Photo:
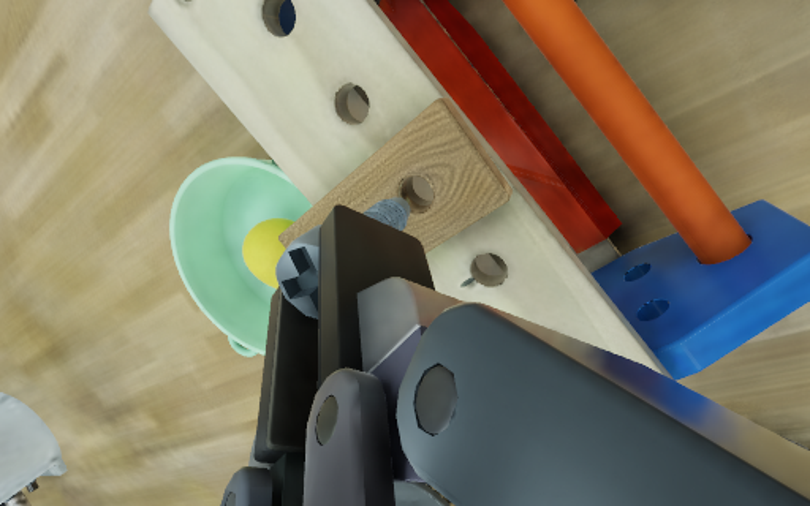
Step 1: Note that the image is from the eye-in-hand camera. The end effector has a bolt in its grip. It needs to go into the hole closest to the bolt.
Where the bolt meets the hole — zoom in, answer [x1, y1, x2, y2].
[320, 120, 480, 280]
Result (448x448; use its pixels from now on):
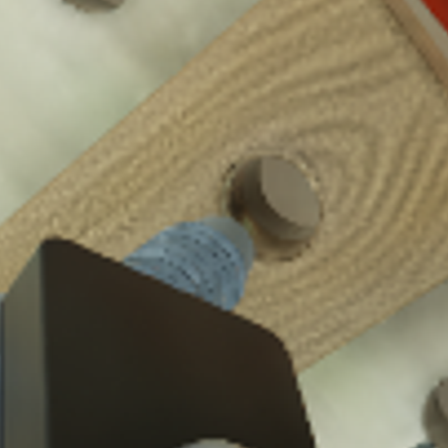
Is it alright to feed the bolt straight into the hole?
Yes. It's lined up and straight, so guide it straight in.
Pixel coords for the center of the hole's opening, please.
(267, 210)
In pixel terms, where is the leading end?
(221, 250)
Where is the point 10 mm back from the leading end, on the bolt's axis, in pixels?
(189, 277)
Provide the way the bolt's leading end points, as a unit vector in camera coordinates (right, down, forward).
[0.32, -0.38, 0.87]
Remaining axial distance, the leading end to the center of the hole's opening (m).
0.0174 m
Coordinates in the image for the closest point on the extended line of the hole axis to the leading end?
(219, 249)
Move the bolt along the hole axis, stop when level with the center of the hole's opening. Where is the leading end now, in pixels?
(268, 210)
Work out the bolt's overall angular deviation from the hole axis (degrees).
1°
